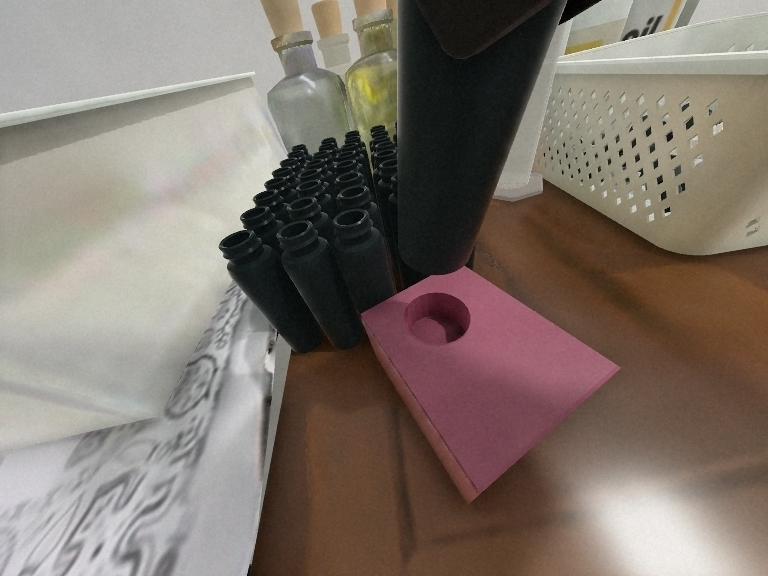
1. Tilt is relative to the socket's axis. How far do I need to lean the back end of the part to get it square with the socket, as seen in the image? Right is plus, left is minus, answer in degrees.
-9°

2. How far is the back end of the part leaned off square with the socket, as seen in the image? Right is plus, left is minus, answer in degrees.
9°

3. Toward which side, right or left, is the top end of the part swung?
right

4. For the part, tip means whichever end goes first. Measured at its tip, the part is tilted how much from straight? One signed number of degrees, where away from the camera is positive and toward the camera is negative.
+11°

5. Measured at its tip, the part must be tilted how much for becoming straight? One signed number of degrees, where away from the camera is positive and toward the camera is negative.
-11°
